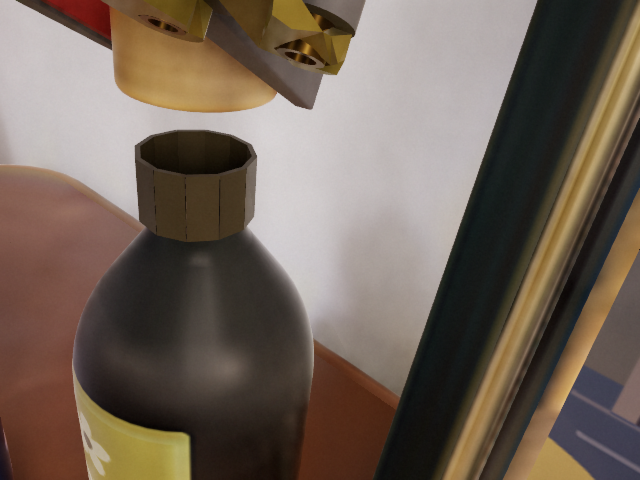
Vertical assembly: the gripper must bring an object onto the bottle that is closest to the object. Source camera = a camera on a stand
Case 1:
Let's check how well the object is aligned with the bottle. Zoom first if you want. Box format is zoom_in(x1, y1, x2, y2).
zoom_in(50, 0, 340, 290)
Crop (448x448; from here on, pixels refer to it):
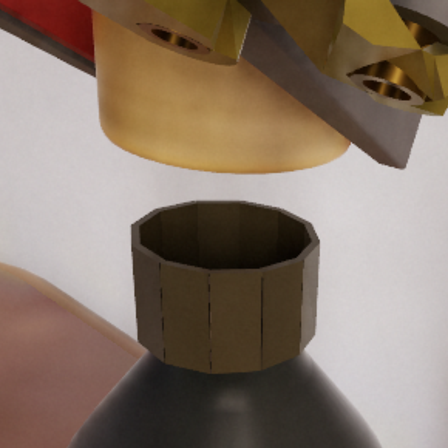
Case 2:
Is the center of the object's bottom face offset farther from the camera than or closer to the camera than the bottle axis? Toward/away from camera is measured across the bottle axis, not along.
Closer
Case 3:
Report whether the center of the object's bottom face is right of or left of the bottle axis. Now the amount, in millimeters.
Right, 1 mm
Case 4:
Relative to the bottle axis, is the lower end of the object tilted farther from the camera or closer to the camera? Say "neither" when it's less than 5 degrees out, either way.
neither
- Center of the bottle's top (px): (225, 233)
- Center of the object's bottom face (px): (229, 135)
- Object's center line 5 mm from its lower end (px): (229, 102)
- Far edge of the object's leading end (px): (229, 102)
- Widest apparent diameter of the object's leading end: 250 px
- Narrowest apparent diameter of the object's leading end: 75 px
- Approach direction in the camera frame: [-0.10, 0.85, 0.52]
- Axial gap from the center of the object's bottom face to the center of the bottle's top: 19 mm
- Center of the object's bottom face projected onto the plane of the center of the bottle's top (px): (230, 249)
